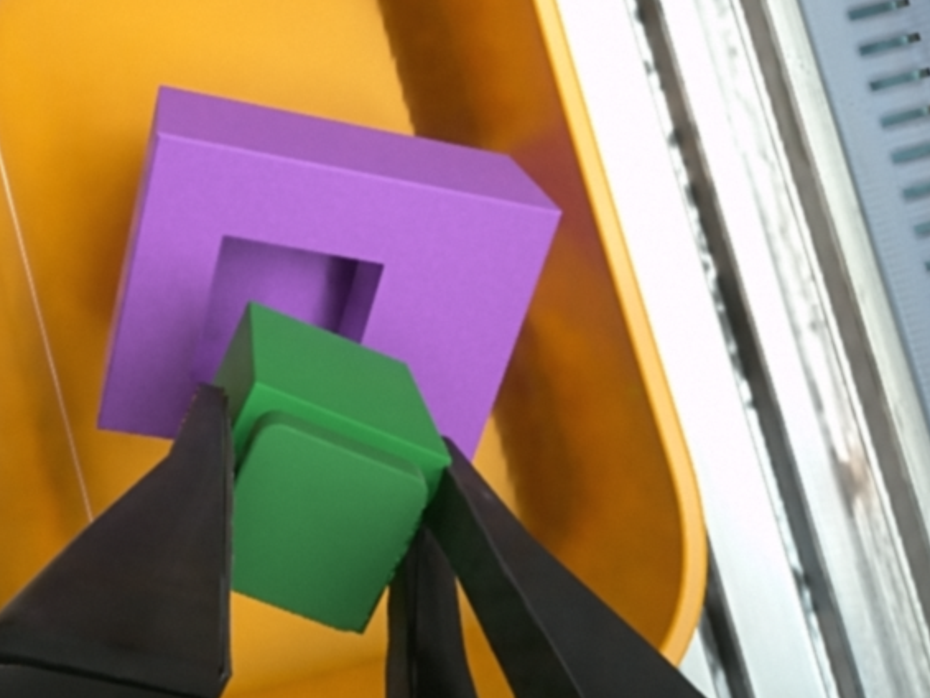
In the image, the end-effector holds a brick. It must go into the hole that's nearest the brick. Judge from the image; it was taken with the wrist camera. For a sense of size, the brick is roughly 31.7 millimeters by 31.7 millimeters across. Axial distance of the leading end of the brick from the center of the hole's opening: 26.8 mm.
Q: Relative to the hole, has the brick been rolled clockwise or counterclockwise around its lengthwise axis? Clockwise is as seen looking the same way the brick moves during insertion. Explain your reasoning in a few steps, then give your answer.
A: Across its leading end, its midline runs from (214, 375) to (371, 437)
Matched to the hole, that would run from (209, 390) to (377, 423)
So it's rolled about 11° clockwise
Final answer: clockwise
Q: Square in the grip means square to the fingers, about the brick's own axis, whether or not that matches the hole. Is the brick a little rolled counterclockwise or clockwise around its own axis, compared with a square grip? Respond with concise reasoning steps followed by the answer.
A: Across its leading end, its midline runs from (214, 375) to (371, 437)
Square in the fingers, that would run from (210, 388) to (376, 425)
So it's rolled about 9° clockwise
Final answer: clockwise
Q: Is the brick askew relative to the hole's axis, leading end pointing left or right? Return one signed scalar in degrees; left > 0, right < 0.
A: -1
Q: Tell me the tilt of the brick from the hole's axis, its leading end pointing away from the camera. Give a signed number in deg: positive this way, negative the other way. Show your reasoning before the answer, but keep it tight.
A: Leading end at (294, 406)
30 mm back along its center line: (306, 486)
If it were straight, that would be at (315, 512)
The difference has a component of 25.2 px towards the camera
At about 5.24 px/mm, that's 25.2 / 5.24 = 4.8 mm
Its rear end leans asin(4.8 / 30) = 9° that way, so its leading end points away from the camera
Final answer: +9
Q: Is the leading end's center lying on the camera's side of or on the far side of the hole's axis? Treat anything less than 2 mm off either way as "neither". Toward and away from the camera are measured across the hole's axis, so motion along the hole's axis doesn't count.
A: far side
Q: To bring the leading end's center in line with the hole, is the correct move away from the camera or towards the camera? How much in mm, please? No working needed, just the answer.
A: towards, 2.8 mm
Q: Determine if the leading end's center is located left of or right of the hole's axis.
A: left
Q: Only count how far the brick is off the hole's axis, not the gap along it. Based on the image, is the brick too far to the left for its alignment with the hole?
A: Yes
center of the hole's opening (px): (285, 322)
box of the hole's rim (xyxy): [188, 234, 385, 404]
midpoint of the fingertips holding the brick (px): (310, 437)
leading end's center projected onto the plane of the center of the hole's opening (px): (279, 336)
